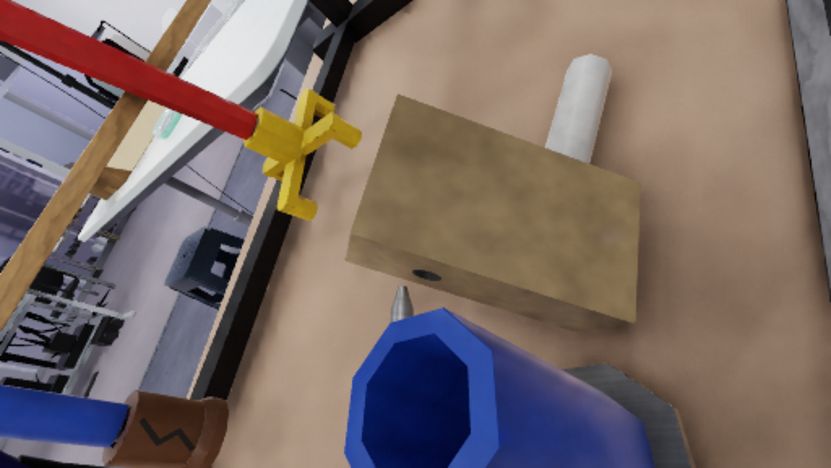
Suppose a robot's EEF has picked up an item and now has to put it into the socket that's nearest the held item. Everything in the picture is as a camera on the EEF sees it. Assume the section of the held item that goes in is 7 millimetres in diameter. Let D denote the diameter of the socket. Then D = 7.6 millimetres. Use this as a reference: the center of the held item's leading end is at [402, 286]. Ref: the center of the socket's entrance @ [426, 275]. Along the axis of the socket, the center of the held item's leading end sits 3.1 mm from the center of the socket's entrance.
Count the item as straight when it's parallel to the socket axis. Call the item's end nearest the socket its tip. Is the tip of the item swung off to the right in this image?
No.
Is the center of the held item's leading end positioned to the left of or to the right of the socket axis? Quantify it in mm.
6.3 mm left
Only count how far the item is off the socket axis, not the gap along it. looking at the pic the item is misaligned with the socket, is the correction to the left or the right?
to the right
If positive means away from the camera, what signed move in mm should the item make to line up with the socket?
-8.1 mm
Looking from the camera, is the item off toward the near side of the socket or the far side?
Far side
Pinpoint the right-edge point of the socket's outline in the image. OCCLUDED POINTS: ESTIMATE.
[439, 278]
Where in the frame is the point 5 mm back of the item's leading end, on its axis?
[402, 302]
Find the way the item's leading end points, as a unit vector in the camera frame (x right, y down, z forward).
[0.01, -0.95, 0.32]
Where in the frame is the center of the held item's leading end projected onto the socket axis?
[424, 285]
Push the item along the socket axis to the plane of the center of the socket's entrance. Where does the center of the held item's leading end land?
[405, 277]
